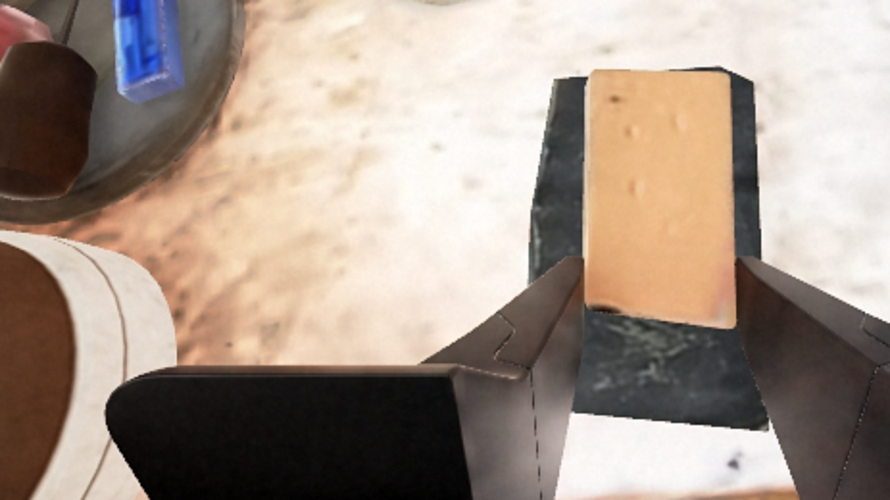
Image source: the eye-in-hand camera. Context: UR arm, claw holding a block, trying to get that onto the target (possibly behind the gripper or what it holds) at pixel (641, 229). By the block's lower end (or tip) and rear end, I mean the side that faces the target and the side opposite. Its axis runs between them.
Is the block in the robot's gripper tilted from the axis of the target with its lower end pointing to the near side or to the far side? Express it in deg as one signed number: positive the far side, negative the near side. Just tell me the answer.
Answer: 7

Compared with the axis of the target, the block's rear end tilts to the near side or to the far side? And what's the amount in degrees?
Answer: 7° to the near side

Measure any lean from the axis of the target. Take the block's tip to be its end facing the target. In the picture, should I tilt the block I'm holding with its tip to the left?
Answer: No

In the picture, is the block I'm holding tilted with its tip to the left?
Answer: Yes

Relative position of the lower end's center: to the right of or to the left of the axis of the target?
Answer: Right

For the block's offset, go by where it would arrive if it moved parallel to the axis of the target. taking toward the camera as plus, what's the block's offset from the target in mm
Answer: -2.5 mm

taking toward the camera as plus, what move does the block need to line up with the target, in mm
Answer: +2.5 mm

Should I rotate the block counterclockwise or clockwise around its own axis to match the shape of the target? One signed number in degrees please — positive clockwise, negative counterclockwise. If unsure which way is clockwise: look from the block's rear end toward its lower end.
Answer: 1

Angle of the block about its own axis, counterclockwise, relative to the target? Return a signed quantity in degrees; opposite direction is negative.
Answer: 1
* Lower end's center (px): (650, 195)
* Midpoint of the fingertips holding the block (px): (653, 278)
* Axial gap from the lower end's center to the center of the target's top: 19.7 mm
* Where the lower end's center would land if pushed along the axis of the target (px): (652, 219)
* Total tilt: 12°
